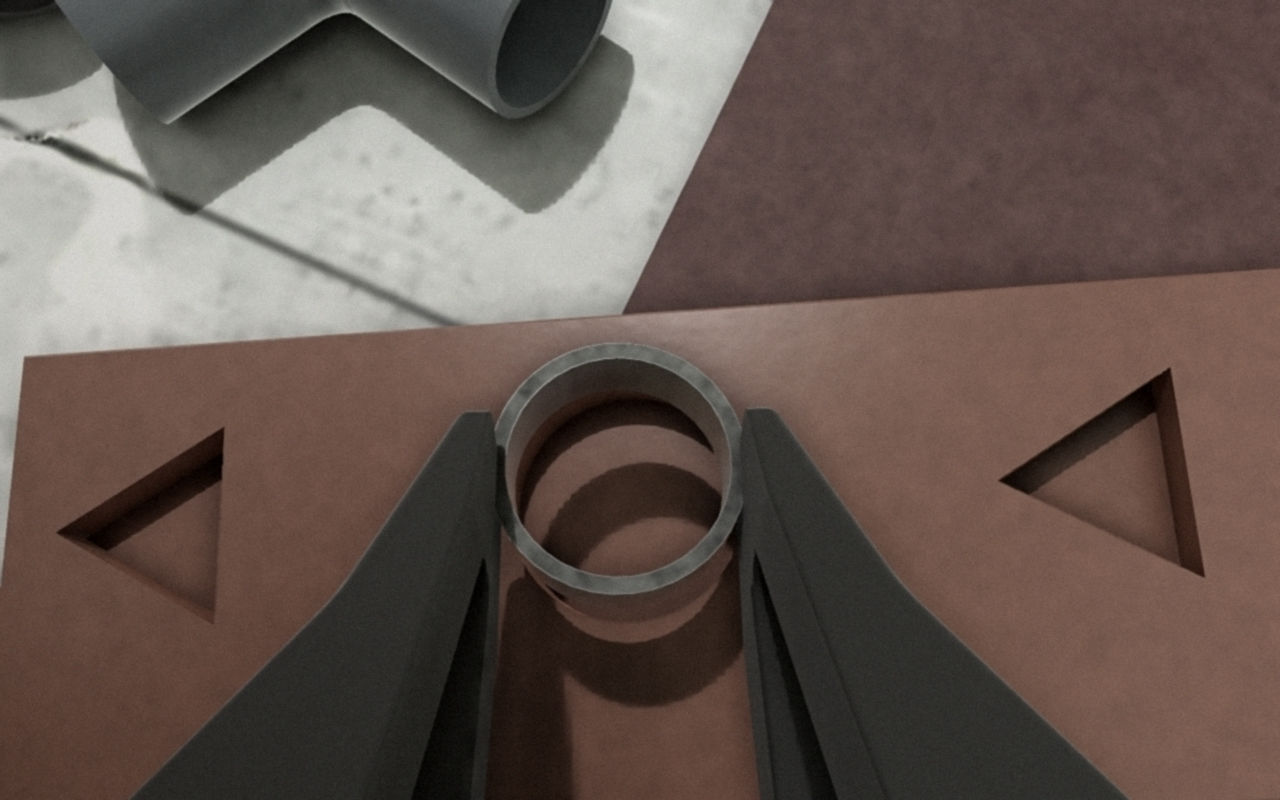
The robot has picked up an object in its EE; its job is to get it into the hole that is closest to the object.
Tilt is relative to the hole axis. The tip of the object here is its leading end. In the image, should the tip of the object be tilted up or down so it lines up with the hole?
up
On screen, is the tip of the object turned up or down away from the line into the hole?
down
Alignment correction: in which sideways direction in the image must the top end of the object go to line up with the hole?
Left
